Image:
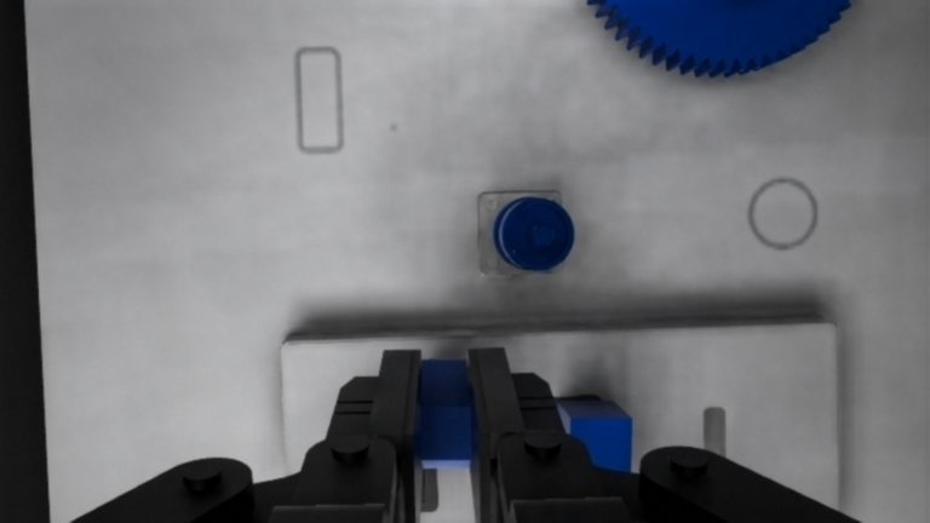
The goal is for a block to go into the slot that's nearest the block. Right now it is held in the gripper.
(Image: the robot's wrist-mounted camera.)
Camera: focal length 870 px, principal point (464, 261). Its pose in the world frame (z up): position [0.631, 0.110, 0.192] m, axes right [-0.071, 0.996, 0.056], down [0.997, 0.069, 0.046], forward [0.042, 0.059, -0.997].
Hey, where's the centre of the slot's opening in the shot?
(406, 456)
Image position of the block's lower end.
(444, 401)
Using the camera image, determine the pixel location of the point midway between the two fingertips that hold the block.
(445, 414)
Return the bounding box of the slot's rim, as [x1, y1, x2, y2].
[387, 408, 425, 504]
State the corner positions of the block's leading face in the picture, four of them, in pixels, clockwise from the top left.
(428, 358), (460, 358), (460, 444), (428, 445)
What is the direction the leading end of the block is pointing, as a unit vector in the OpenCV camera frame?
[-0.03, -0.05, 1.00]
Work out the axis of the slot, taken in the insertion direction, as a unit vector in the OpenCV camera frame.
[-0.06, -0.05, 1.00]
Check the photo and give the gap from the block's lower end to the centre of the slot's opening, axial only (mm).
2.5 mm
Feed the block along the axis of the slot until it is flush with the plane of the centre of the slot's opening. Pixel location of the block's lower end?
(444, 399)
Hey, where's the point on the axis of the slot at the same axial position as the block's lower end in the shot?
(406, 459)
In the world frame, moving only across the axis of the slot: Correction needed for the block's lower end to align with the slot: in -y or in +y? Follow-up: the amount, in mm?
-y, 6.9 mm
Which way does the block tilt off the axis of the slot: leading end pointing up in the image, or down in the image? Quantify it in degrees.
0°
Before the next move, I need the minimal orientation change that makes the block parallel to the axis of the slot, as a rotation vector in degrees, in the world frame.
[-1, 0, 0]
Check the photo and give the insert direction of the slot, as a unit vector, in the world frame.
[0.00, 0.00, -1.00]
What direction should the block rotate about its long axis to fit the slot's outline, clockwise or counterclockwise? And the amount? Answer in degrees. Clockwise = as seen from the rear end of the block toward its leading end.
counterclockwise, 1°
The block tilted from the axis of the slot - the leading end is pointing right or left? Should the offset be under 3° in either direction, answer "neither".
neither
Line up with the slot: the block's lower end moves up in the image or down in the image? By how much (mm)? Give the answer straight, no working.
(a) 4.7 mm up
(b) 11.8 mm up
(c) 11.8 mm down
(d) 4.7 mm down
c
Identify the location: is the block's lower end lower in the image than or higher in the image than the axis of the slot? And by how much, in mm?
higher, 11.8 mm
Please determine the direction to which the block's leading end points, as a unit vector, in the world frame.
[-0.01, 0.02, -1.00]
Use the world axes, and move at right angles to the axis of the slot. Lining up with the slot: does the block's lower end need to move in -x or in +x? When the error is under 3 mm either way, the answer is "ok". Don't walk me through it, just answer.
+x
